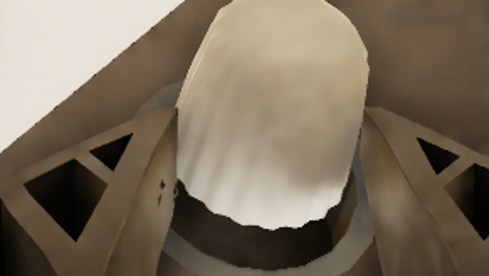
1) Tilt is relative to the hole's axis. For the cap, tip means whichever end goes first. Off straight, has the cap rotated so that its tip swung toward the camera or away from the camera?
Toward the camera
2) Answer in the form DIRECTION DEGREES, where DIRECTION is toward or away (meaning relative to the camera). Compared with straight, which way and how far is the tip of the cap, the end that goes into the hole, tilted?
toward 6
